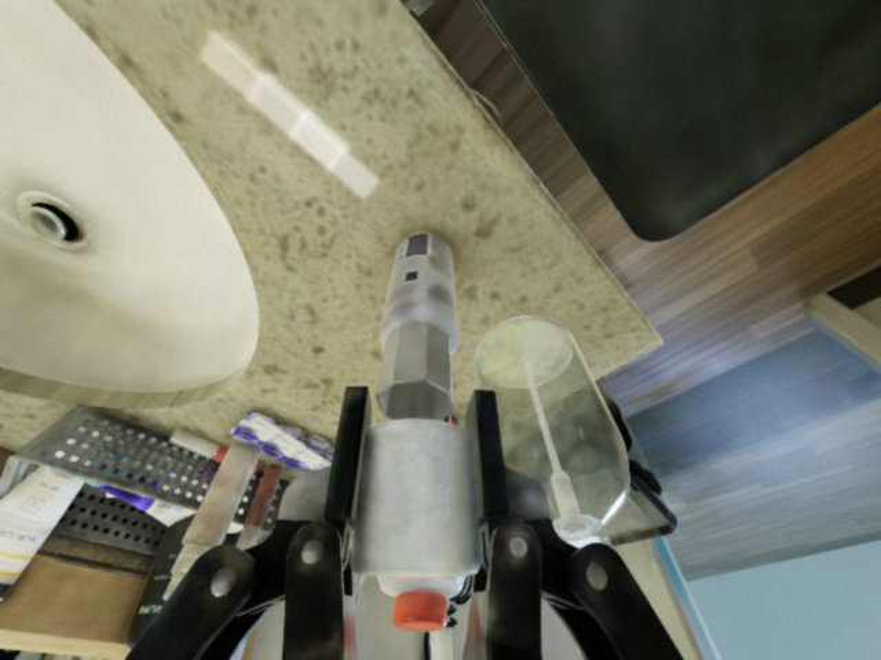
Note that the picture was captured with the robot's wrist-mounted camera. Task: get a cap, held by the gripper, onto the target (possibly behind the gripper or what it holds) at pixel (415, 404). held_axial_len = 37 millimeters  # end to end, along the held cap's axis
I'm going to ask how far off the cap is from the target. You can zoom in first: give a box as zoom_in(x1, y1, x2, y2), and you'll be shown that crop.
zoom_in(270, 320, 590, 640)
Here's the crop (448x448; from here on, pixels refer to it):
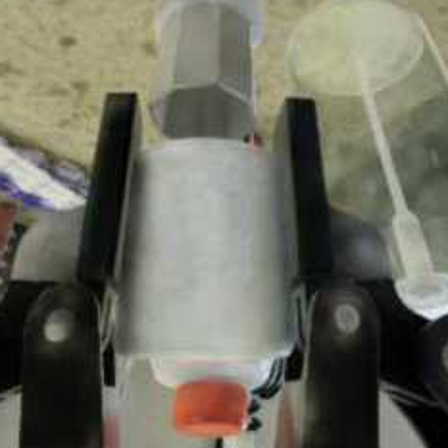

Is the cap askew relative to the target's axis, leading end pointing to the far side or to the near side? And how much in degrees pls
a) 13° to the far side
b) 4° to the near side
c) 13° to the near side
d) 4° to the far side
c

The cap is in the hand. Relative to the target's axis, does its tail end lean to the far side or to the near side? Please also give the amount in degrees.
13° to the far side

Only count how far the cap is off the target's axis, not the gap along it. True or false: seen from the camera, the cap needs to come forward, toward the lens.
False
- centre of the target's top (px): (203, 118)
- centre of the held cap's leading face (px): (207, 164)
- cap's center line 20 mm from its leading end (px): (204, 259)
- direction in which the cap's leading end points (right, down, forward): [0.00, -0.79, 0.61]
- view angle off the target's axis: 52°
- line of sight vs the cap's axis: 70°
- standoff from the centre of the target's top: 18 mm
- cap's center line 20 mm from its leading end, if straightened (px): (203, 251)
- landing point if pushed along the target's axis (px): (211, 103)
